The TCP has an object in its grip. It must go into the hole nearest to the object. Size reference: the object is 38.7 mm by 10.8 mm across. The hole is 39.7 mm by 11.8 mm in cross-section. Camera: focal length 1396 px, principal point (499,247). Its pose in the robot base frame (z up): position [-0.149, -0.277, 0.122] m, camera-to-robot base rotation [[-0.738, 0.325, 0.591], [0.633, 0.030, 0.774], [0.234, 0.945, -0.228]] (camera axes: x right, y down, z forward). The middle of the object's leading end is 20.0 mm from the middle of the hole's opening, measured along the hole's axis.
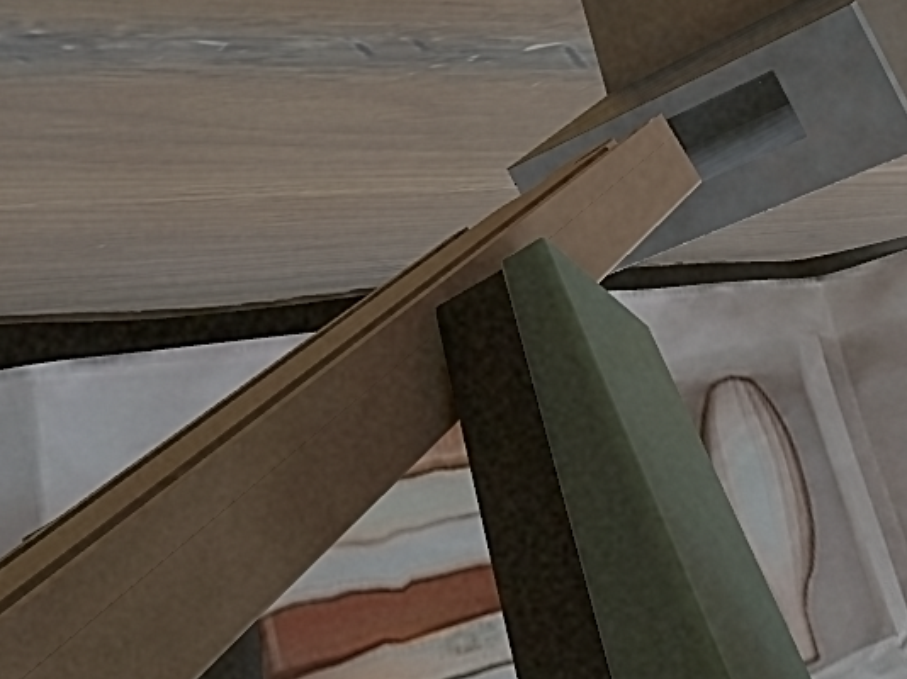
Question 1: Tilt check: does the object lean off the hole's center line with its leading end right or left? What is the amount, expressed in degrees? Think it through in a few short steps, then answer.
Leading end at (611,177)
50 mm back along its center line: (471,291)
If it were straight, that would be at (447,316)
The difference has a component of 24.0 px right
At about 7.36 px/mm, that's 24.0 / 7.36 = 3.3 mm
Its back end leans asin(3.3 / 50) = 4° that way, so its leading end points left
So: left, 4 degrees

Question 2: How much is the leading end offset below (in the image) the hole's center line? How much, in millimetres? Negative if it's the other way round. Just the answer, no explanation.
-1.9

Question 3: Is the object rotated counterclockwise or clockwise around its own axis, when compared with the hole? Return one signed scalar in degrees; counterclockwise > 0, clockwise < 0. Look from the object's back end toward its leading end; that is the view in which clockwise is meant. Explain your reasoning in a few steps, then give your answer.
Across its leading end, its midline runs from (592,146) to (629,207)
Matched to the hole, that would run from (594,145) to (627,208)
So it's rolled about 4° counterclockwise
So: +4

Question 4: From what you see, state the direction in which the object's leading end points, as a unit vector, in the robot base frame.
[0.10, 0.91, -0.40]

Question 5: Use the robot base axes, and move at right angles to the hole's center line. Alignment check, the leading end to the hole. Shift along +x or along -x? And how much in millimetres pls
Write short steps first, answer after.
Move right ≈ 4.3 mm, along [-0.84, 0.24, 0.50]
Move down in the image ≈ 1.9 mm, along [0.55, 0.36, 0.75]
x: 4.3 × -0.84 + 1.9 × 0.55 = -2.6 mm
So: -x, 2.6 mm

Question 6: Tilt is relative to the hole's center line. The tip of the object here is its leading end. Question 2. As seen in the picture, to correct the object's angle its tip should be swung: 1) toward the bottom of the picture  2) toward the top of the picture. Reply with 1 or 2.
2

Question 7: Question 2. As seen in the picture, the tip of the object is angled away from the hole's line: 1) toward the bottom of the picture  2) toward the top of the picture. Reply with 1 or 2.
1

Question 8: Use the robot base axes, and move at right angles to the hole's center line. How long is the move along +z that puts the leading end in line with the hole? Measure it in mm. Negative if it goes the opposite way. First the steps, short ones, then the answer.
Move right ≈ 4.3 mm, along [-0.84, 0.24, 0.50]
Move down in the image ≈ 1.9 mm, along [0.55, 0.36, 0.75]
z: 4.3 × 0.5 + 1.9 × 0.75 = 3.6 mm
So: +3.6

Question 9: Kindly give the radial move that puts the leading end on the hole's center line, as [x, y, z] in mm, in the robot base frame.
[-2.6, 1.7, 3.6]

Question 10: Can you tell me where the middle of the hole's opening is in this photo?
(685,150)

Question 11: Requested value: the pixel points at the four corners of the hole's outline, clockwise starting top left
(573,163), (772,69), (807,136), (606,223)

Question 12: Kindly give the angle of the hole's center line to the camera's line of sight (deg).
29 degrees

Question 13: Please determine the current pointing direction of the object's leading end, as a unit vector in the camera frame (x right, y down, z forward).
[0.41, -0.32, 0.86]
